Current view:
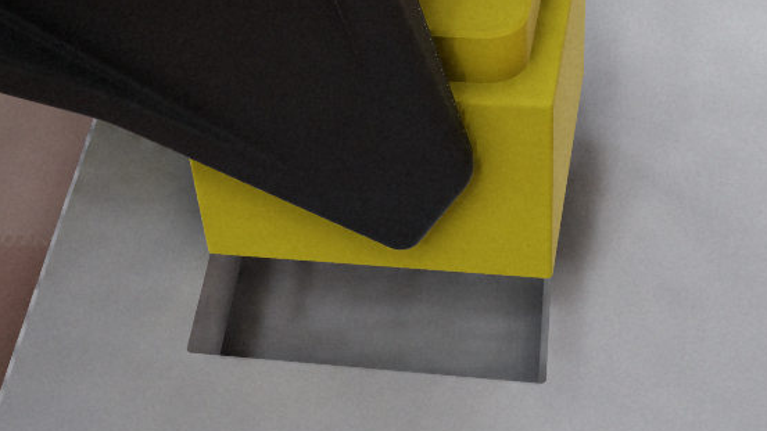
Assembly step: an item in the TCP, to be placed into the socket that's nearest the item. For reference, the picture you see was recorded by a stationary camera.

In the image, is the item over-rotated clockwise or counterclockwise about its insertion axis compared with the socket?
clockwise
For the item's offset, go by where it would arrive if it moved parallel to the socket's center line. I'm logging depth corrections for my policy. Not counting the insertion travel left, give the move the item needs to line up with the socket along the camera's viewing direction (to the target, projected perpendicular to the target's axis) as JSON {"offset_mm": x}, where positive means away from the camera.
{"offset_mm": -4}
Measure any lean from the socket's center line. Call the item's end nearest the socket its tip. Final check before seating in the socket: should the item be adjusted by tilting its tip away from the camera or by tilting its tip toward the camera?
It should be adjusted by tilting its tip 5.5° away from the camera.
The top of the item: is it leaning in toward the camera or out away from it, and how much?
Out away from the camera, 5.5 degrees
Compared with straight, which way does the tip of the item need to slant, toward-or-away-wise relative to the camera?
Away from the camera
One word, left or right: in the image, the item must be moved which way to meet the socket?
left
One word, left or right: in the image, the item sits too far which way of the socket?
right
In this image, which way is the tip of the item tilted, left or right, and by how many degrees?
Right, 4.4 degrees
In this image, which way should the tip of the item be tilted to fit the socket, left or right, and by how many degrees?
Left, 4.4 degrees
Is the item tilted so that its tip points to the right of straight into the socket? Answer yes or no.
yes
